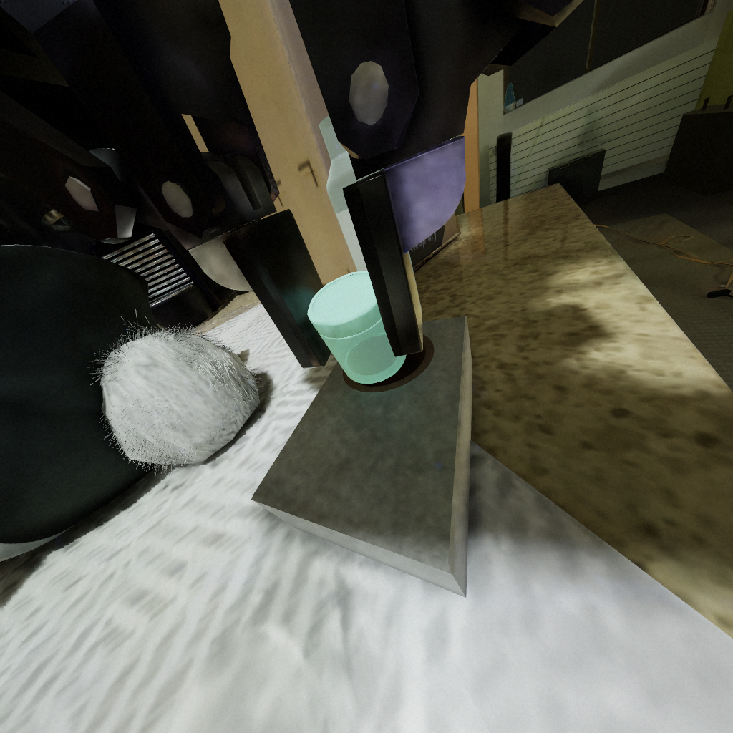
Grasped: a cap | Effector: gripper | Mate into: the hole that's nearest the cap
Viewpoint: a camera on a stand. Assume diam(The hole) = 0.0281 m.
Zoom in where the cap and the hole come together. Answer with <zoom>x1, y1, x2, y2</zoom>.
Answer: <zoom>300, 260, 490, 450</zoom>
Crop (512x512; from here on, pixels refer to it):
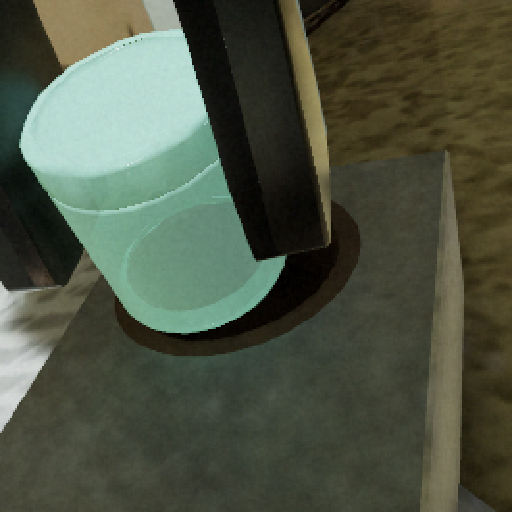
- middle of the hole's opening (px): (230,262)
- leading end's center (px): (199,260)
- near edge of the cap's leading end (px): (225,326)
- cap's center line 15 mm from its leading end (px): (158,174)
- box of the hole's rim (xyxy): [132, 200, 339, 339]
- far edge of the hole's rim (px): (209,214)
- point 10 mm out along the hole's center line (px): (206,200)
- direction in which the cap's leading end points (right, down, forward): [0.33, 0.60, 0.73]
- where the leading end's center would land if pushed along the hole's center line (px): (207,278)
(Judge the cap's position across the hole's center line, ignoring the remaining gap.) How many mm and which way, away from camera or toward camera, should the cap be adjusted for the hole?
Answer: 1 mm away from the camera.
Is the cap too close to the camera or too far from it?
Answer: Too close
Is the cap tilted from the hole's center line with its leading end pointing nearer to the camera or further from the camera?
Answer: further
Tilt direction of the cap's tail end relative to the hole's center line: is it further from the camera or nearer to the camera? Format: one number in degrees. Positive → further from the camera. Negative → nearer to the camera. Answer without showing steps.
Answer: -12
